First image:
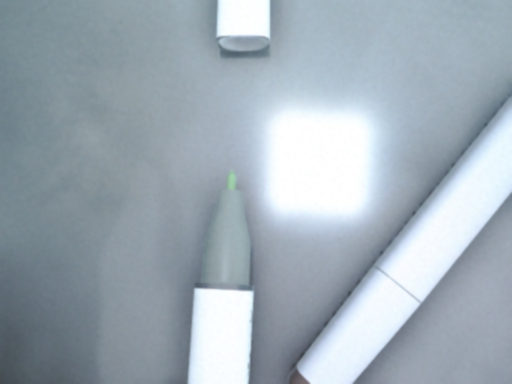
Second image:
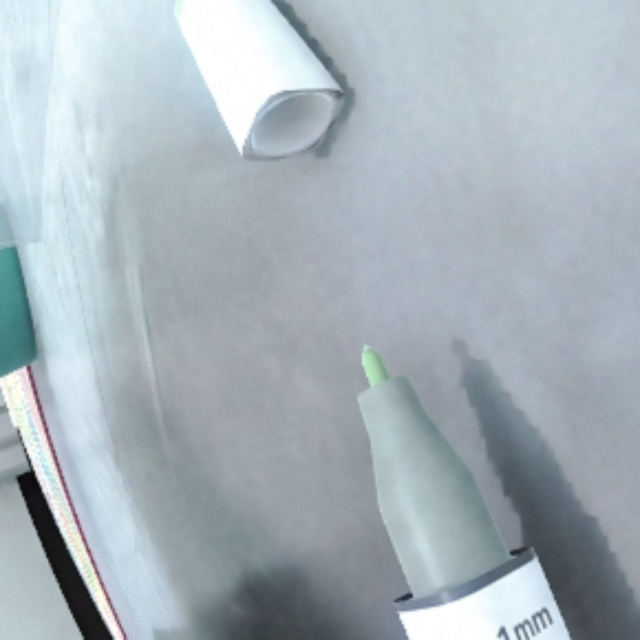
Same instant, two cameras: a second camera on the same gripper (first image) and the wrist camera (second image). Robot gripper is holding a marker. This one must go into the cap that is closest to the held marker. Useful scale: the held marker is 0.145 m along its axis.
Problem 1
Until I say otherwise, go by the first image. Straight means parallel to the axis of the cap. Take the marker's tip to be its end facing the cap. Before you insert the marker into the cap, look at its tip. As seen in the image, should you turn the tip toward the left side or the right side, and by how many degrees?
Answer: The left side, 2 degrees
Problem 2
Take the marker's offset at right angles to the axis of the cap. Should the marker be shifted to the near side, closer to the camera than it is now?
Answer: No
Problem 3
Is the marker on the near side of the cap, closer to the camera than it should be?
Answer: Yes
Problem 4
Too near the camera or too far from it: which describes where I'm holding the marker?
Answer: Too near the camera.
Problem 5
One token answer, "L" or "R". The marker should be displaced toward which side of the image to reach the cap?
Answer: R
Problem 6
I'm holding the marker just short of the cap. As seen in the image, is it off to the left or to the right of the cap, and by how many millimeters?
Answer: To the left, 3 mm
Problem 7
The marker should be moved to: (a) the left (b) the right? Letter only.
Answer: b
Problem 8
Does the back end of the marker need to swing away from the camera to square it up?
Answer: Yes
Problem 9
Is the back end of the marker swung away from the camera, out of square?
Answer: No
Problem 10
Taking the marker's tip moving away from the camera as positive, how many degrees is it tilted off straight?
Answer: 6°
